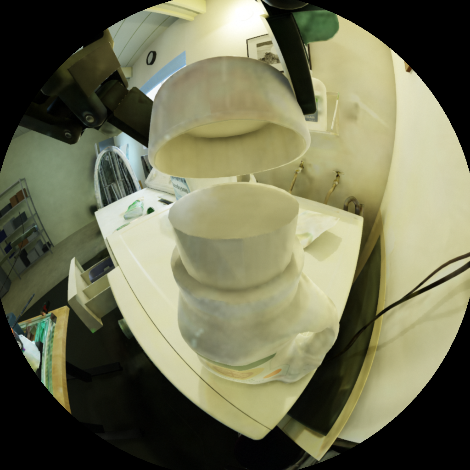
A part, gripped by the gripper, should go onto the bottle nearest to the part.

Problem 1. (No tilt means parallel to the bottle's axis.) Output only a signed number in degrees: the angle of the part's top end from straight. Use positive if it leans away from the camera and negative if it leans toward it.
28.5

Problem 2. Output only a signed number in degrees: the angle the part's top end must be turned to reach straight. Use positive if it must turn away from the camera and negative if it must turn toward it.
-28.5

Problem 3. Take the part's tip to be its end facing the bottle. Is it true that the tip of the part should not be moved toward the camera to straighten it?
Yes

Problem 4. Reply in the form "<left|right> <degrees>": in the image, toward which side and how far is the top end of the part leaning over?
left 2.3
